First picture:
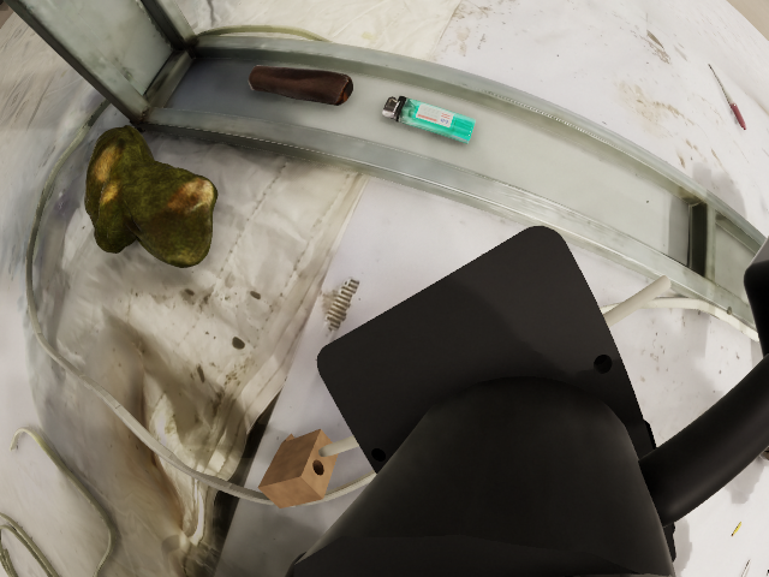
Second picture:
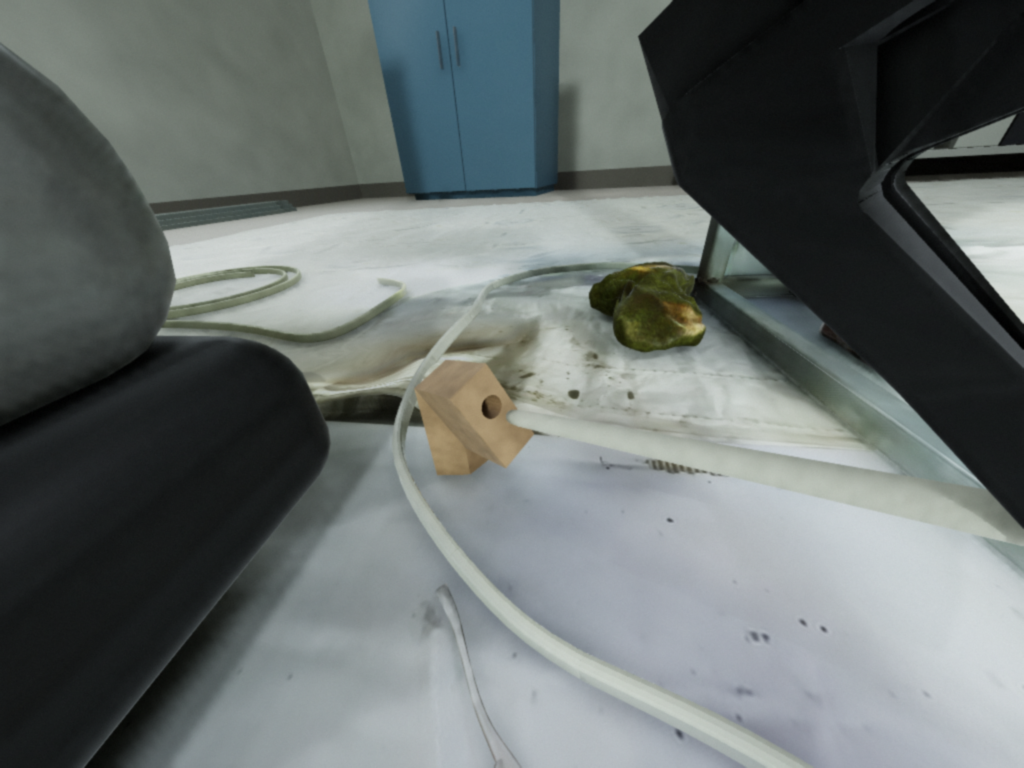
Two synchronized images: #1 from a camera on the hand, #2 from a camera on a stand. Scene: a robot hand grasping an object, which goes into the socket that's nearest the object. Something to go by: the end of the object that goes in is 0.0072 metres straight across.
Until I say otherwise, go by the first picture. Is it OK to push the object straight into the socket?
No. Swing the object's tail end 3.4 degrees to the far side, pivoting on its leading end. Move the object 8.3 mm toward the bottom of the picture and 5.4 mm to the near side. Then push it straight in.
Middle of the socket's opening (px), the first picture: (318, 467)
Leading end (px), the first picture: (319, 453)
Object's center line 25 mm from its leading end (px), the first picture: (350, 442)
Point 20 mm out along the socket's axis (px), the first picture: (344, 459)
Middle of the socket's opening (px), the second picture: (491, 407)
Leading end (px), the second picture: (508, 415)
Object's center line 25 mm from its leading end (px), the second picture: (547, 423)
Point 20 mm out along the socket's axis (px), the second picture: (521, 415)
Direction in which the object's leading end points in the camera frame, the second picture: [-0.60, -0.04, 0.80]
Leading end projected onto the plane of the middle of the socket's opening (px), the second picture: (507, 415)
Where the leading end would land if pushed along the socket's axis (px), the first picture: (318, 453)
